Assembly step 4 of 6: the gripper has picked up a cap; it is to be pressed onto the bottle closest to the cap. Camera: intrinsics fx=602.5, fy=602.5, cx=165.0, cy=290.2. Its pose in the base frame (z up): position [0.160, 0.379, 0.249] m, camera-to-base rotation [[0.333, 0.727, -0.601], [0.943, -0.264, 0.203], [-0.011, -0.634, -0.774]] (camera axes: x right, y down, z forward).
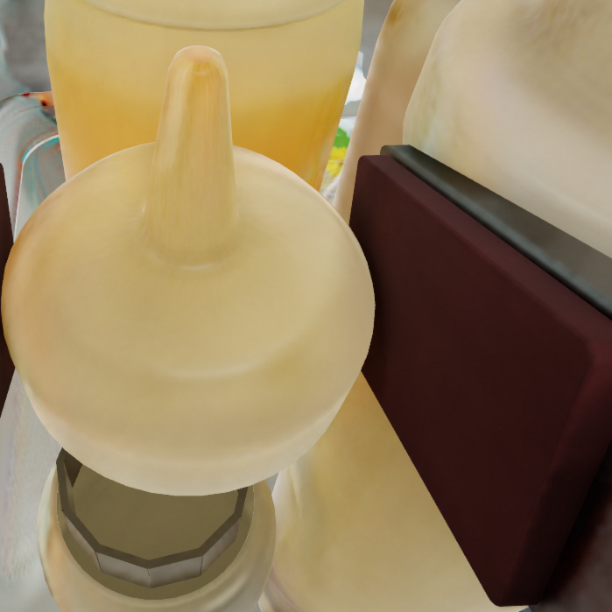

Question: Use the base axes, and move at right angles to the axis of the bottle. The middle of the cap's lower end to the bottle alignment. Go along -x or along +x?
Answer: -x
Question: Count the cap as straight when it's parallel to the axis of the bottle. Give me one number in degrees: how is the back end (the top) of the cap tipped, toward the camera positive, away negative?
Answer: +5°
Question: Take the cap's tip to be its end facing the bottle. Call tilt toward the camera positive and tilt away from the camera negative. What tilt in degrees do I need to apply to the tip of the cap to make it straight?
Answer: +5°
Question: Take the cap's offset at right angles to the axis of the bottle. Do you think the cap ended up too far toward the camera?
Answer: Yes
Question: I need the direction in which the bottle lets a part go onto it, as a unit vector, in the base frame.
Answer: [0.00, 0.00, -1.00]
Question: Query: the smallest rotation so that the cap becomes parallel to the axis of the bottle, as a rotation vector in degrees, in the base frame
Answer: [-1, -5, 0]
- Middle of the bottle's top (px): [153, 464]
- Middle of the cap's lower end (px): [184, 334]
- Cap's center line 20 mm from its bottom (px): [189, 236]
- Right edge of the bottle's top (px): [250, 461]
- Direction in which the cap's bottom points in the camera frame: [0.00, 0.57, 0.82]
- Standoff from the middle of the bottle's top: 43.1 mm
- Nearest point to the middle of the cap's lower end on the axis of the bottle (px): [144, 329]
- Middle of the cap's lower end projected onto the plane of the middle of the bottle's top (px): [181, 468]
